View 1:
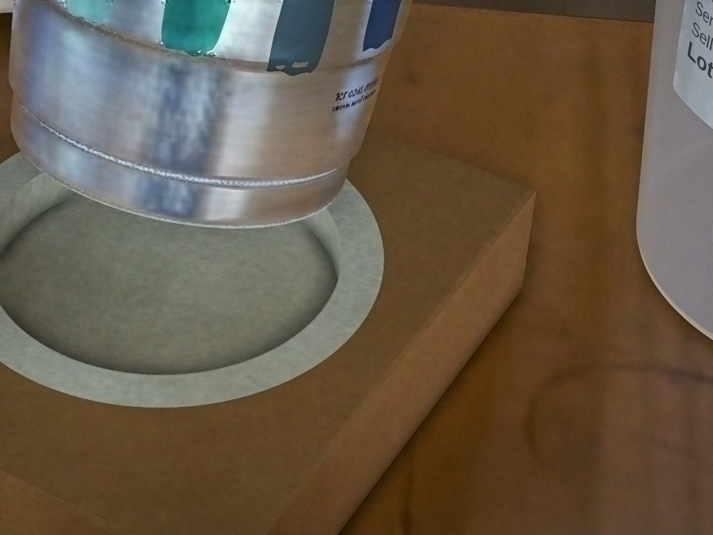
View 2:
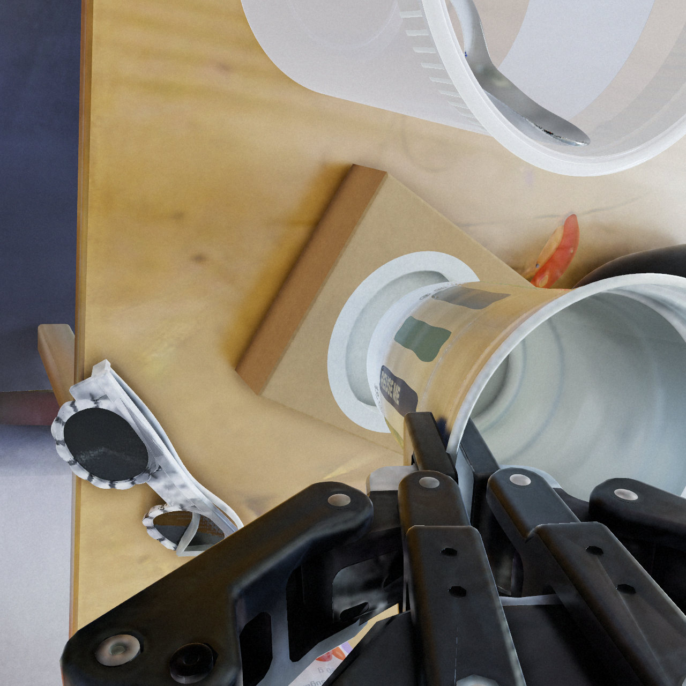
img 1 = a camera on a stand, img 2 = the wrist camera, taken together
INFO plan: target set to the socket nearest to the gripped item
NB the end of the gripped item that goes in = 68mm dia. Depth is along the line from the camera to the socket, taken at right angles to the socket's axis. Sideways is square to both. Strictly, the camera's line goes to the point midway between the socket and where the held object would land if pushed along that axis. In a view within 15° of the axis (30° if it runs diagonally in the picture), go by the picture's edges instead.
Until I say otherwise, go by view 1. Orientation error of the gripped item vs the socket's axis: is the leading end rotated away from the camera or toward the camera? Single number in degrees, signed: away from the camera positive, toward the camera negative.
-15

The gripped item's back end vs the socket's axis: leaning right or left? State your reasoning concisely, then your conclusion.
Leading end at [178, 152]
30 mm back along its center line: [205, 9]
If it were straight, that would be at [177, 25]
The difference has a component of 29.1 px right
At about 5.37 px/mm, that's 29.1 / 5.37 = 5.4 mm
Its back end leans asin(5.4 / 30) = 10° that way, so its leading end points left
Answer: Right

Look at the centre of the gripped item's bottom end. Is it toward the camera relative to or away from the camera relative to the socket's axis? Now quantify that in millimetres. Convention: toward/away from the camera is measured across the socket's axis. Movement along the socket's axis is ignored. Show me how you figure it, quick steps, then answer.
View 1: leading end at [178, 152], socket at [165, 249]
View 2: leading end at [439, 359], socket at [413, 346]
Let g be the gap along the axis, d the offset away from view 1's camera, and s the offset to the right in view 1
s ≈ 2.8 mm
In view 1 it looks 18.8 mm out along the axis: 0.75 g + 0.66 d = 18.8
In view 2 it looks 12.4 mm out along the axis: 0.65 g - 0.62 d - 0.44 s = 12.4
Solving: g = 23.1 mm, d = 2.2 mm
Answer: Away, 2.2 mm
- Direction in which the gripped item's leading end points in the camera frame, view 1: [-0.21, 0.88, 0.43]
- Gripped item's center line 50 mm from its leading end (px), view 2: [492, 391]
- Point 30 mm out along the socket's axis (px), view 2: [453, 370]
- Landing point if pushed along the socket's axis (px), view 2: [409, 341]
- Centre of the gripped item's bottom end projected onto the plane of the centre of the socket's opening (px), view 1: [179, 241]

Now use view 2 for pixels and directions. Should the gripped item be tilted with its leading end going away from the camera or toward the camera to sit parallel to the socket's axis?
Toward

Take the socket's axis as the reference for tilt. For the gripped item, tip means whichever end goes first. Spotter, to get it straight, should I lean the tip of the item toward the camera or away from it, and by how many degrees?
Toward the camera, 18°
